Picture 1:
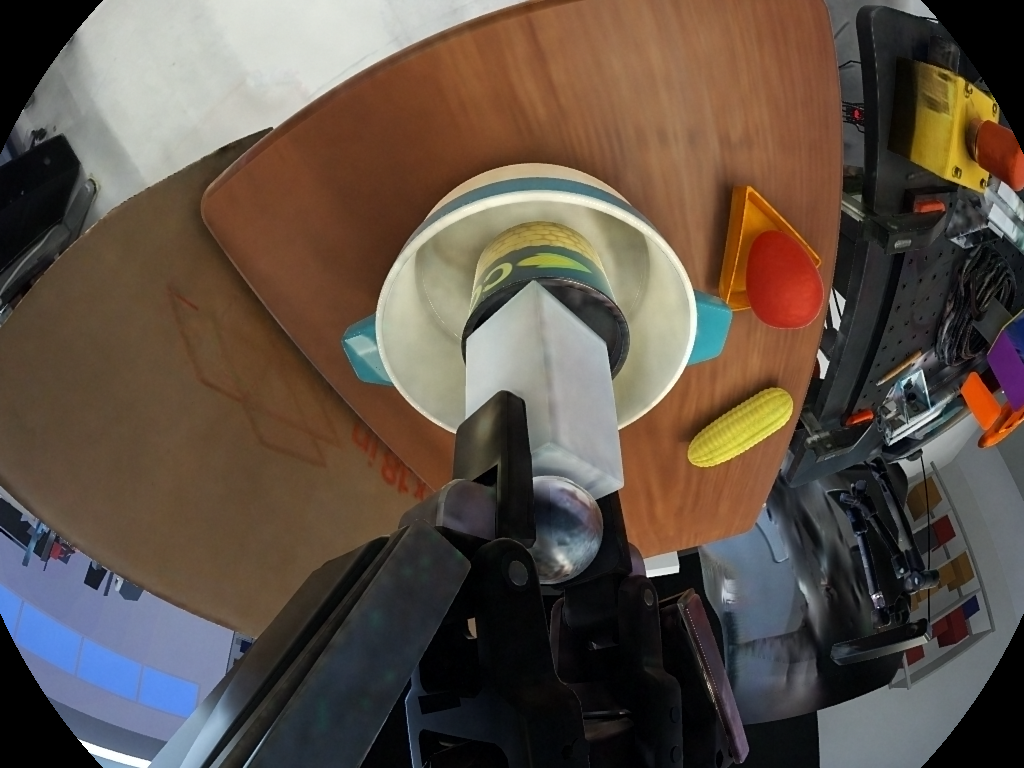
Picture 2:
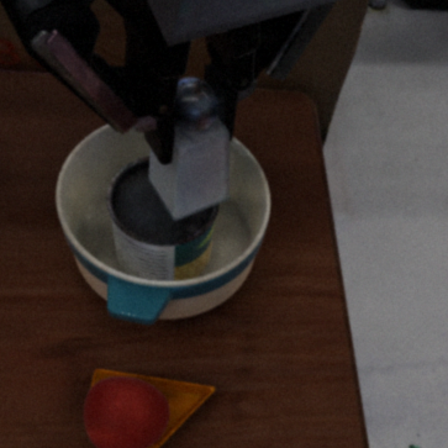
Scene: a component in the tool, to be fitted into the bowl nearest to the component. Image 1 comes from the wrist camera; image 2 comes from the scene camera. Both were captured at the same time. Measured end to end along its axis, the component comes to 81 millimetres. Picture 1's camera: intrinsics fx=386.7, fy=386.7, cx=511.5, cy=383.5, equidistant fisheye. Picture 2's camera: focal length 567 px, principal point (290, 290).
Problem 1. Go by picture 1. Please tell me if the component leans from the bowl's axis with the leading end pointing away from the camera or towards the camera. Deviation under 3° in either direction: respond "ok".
ok
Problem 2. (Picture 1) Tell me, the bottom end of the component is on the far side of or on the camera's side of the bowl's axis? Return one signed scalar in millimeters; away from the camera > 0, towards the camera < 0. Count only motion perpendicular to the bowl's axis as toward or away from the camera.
-13.0
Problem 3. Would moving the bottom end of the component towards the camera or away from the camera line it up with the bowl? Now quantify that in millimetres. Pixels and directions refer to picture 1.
Away, 13.0 mm
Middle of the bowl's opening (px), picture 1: (538, 355)
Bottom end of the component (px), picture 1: (537, 339)
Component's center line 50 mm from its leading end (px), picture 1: (544, 465)
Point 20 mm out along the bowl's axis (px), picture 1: (540, 393)
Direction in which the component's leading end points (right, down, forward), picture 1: [0.01, -0.72, 0.69]
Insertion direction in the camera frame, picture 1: [0.01, -0.71, 0.70]
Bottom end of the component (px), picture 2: (189, 190)
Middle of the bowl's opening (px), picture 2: (167, 192)
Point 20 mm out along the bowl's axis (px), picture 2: (167, 170)
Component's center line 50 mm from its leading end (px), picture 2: (191, 130)
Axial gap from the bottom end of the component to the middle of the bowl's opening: 6.9 mm
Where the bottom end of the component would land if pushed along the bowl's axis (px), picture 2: (188, 197)
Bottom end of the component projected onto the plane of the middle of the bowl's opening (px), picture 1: (536, 327)
